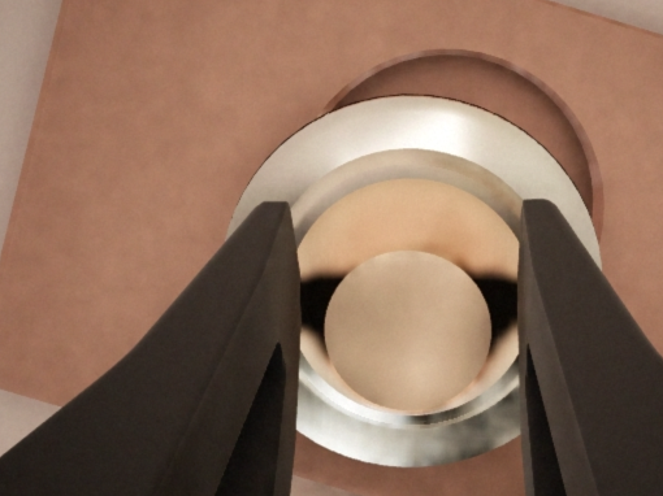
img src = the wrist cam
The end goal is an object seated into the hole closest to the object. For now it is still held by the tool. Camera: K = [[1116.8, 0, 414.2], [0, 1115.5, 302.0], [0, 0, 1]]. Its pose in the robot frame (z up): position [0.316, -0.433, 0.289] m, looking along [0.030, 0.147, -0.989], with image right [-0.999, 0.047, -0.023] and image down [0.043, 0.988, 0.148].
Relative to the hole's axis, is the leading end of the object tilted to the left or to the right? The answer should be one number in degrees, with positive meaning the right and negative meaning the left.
0

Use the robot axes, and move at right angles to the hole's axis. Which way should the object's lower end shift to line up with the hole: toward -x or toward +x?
-x

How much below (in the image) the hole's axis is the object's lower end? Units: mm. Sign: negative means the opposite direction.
6.9

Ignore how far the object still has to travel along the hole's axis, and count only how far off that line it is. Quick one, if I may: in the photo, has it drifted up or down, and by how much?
Down, 6.9 mm
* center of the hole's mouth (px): (446, 209)

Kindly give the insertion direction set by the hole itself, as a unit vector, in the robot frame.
[0.00, 0.00, -1.00]

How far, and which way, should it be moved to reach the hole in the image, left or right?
4.3 mm right

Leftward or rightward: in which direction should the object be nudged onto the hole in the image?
Rightward

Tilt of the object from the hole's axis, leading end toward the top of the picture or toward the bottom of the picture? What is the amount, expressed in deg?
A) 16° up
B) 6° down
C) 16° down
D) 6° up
D

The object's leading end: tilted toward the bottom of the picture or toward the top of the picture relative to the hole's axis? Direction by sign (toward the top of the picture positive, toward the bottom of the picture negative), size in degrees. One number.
6
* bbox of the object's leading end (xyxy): [223, 93, 601, 460]

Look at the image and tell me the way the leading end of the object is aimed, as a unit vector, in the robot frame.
[0.00, -0.11, -0.99]
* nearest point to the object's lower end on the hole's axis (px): (447, 227)
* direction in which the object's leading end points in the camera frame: [0.02, -0.26, 0.97]
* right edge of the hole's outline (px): (604, 209)

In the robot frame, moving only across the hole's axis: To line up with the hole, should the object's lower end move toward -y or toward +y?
-y
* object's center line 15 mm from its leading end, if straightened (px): (407, 303)
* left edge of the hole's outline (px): (288, 209)
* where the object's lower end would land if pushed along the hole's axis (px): (417, 255)
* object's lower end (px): (411, 284)

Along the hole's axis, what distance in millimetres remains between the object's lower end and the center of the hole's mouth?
Can't tell exactly when looking along the axis: about 26 to 44 mm. A look from the side would settle it.
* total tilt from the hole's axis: 6°
